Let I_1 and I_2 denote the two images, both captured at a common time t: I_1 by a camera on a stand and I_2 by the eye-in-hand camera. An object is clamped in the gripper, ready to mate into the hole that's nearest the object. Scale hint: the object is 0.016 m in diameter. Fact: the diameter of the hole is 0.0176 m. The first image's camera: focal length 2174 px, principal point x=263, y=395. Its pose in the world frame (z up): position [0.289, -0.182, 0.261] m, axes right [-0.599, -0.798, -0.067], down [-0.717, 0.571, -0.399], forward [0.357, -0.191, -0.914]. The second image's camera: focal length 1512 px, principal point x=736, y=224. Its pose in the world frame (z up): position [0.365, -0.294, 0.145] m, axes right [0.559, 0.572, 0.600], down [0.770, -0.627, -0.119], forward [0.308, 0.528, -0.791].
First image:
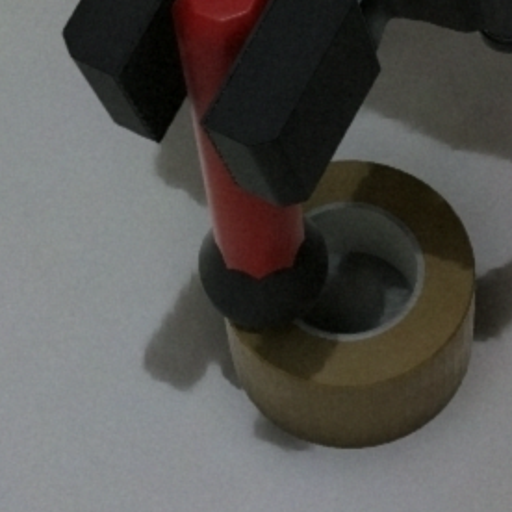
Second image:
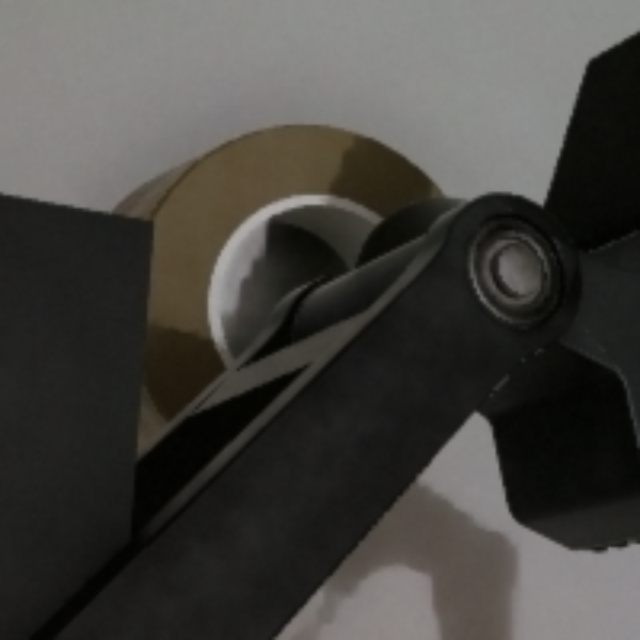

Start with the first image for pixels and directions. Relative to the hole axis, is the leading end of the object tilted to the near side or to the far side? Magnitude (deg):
1° to the near side
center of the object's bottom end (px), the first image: x=264, y=271
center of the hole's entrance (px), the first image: x=346, y=270
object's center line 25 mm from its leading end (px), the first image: x=249, y=168
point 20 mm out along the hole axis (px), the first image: x=340, y=192
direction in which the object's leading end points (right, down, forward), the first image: [0.07, 0.41, 0.91]
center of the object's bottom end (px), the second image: x=436, y=289
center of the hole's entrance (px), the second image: x=321, y=305
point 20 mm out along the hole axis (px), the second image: x=422, y=285
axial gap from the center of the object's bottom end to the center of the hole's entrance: 1.6 mm
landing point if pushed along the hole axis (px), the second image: x=428, y=291
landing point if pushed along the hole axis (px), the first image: x=265, y=276
